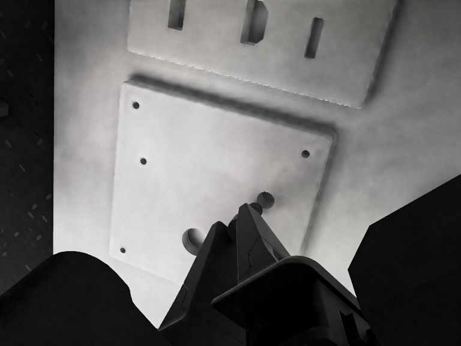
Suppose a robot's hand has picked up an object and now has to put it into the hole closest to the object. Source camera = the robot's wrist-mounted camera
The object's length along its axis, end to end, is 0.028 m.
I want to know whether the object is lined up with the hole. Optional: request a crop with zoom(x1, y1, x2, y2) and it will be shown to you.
zoom(200, 170, 300, 270)
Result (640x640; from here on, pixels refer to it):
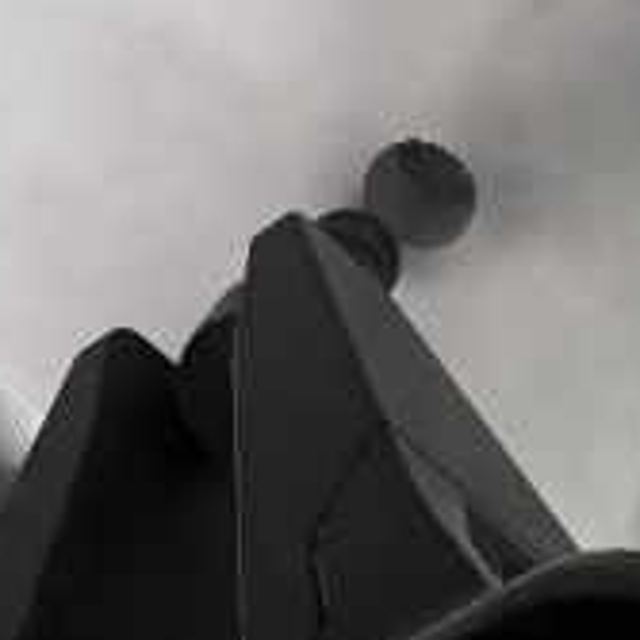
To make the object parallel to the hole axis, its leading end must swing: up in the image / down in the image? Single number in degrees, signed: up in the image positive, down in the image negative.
+4.7
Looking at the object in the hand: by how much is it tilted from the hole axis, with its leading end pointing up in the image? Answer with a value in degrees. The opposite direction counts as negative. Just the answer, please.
-4.7
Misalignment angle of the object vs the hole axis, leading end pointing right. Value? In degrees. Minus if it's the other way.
-4.1
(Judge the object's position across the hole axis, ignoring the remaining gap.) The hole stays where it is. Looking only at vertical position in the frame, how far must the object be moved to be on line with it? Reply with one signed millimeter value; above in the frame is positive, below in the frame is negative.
+5.0 mm
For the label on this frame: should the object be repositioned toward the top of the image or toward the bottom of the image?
Top
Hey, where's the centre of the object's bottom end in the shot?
(351, 256)
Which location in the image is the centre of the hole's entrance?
(419, 195)
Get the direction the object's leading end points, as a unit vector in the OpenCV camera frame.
[0.27, -0.26, 0.93]
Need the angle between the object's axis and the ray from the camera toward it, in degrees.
23.5 degrees
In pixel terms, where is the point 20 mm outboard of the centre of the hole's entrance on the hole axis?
(345, 303)
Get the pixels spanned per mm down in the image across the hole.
11.8
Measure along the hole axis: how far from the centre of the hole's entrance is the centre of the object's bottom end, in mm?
2.2 mm
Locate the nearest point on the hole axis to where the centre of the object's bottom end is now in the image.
(411, 206)
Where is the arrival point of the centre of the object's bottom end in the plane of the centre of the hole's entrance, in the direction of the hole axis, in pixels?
(359, 244)
